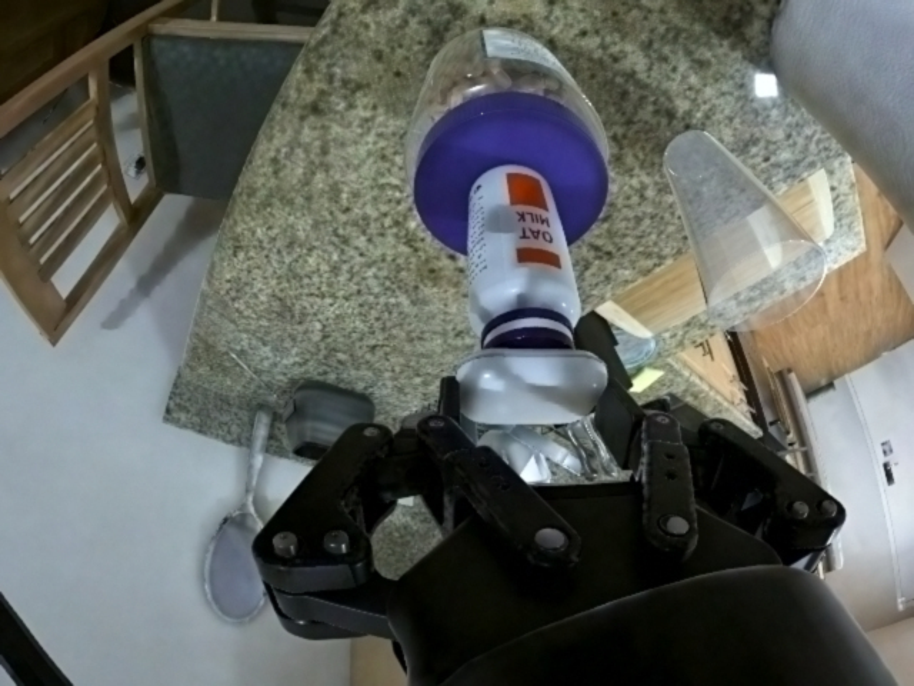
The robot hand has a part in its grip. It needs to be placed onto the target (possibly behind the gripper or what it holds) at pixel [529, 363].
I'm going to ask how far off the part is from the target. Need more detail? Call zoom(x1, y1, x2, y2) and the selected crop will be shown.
zoom(440, 290, 610, 460)
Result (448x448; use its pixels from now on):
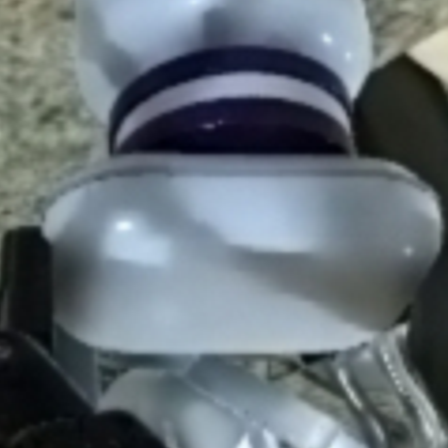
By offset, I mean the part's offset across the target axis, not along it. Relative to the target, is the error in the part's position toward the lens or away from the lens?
Away from the lens
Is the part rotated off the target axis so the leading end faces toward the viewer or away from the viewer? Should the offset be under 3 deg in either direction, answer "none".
none
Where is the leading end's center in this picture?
(233, 208)
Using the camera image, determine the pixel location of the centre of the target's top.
(235, 192)
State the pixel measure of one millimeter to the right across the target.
6.4
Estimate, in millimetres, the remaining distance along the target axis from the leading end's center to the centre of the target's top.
1.3 mm
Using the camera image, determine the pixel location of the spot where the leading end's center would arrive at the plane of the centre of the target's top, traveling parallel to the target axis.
(233, 200)
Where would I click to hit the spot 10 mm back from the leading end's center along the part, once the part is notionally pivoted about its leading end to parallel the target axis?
(239, 265)
